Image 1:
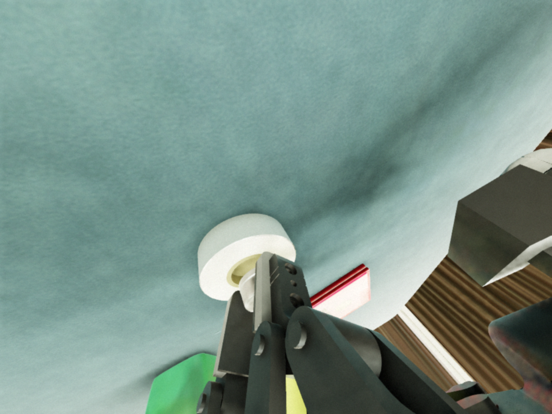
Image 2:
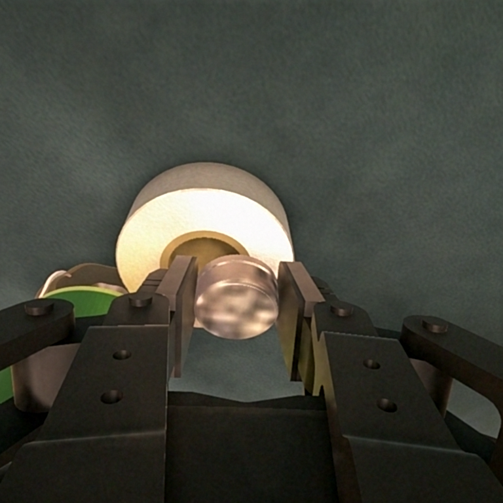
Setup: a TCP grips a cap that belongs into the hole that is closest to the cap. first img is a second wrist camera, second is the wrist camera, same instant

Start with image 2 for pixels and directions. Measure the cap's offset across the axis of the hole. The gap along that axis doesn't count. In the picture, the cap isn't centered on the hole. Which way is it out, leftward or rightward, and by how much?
Rightward, 11.2 mm

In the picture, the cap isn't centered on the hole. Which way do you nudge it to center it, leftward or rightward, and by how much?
Leftward, 11.2 mm

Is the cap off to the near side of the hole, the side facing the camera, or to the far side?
near
